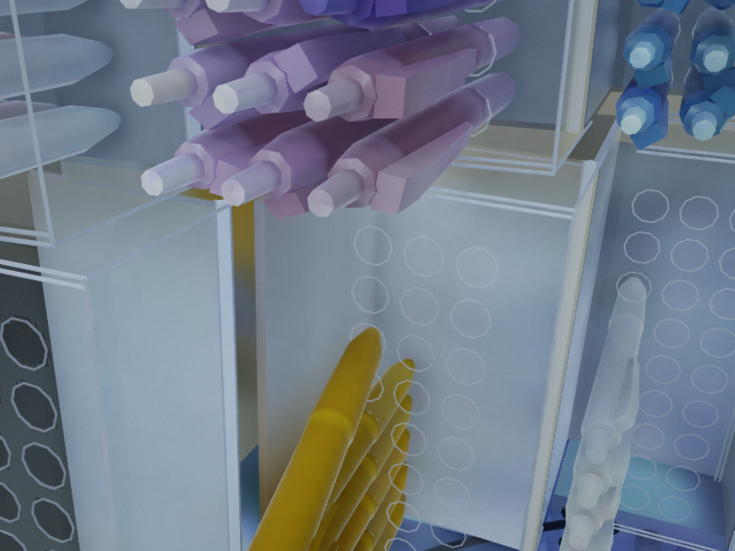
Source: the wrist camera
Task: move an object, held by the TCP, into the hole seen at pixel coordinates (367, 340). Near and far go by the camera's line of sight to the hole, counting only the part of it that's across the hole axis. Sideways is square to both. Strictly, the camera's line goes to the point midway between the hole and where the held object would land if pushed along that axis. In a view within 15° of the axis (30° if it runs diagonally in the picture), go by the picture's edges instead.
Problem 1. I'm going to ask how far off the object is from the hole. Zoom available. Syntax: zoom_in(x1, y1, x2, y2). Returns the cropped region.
zoom_in(300, 250, 440, 390)
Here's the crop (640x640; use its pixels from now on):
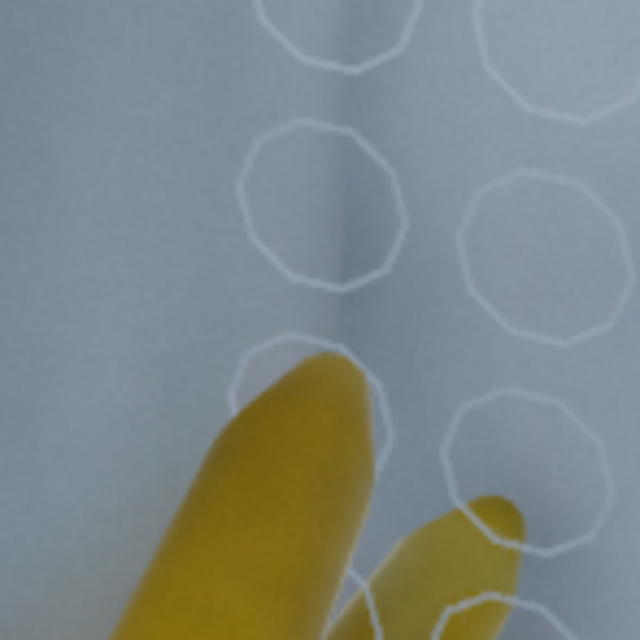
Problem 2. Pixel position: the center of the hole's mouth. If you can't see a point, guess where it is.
[311, 413]
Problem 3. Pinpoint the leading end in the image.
[339, 367]
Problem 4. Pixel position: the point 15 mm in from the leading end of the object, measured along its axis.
[290, 484]
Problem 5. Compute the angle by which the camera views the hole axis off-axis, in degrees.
35
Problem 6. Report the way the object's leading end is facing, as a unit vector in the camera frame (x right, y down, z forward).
[0.22, -0.45, 0.87]
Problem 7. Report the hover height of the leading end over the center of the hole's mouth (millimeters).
2.7
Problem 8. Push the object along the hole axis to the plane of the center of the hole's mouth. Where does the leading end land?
[353, 351]
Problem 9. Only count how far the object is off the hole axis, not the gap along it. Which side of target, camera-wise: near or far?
Near.
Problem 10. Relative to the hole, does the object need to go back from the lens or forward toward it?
Back from the lens, 6.3 mm.
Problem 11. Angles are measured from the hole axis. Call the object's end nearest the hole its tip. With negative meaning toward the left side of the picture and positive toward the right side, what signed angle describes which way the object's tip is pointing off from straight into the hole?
-10°
